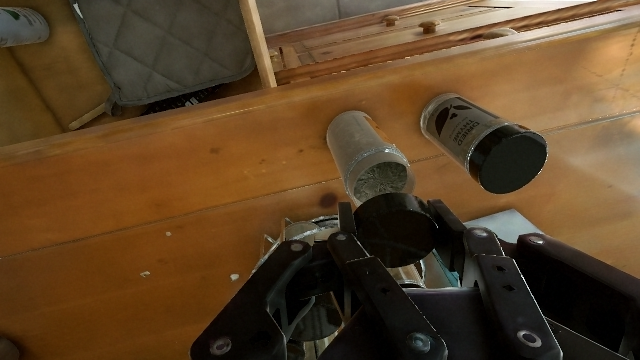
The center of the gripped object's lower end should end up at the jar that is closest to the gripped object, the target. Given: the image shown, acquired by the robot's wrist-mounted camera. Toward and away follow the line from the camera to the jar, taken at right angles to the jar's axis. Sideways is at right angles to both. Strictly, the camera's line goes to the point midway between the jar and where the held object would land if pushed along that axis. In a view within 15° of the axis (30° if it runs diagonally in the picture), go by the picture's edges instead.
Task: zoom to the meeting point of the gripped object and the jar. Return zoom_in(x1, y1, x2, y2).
zoom_in(330, 120, 490, 280)
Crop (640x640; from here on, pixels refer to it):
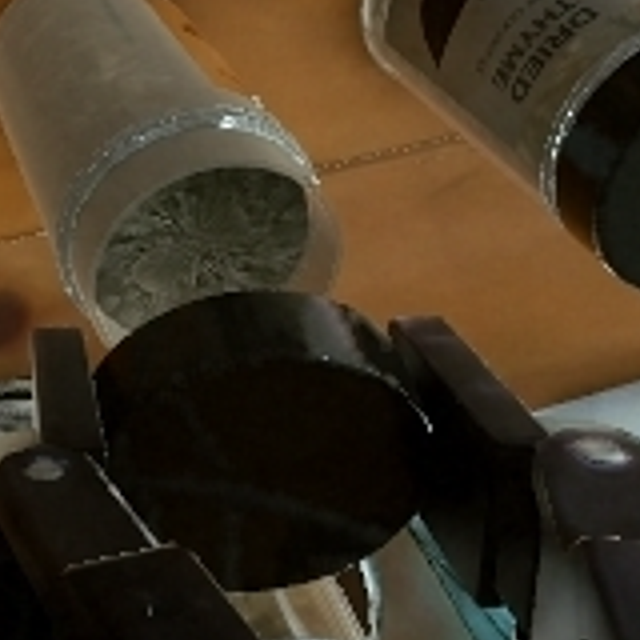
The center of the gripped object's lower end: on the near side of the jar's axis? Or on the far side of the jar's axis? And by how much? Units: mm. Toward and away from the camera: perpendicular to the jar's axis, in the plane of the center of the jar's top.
far side, 2.3 mm
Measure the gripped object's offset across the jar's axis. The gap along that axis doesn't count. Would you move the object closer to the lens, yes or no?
Yes
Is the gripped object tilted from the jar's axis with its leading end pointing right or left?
right
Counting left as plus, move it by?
-6.6 mm
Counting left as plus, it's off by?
6.6 mm
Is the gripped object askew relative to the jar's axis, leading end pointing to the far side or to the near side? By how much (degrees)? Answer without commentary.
0 deg
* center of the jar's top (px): [216, 276]
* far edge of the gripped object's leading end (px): [298, 511]
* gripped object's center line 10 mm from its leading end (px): [255, 471]
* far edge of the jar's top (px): [264, 362]
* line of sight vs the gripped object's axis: 46 deg
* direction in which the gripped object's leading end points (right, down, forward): [0.01, -0.59, 0.81]
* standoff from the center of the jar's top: 26.0 mm
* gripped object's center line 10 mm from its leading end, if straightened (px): [268, 465]
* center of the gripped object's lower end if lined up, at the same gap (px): [279, 381]
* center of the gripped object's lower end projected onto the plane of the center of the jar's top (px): [183, 307]
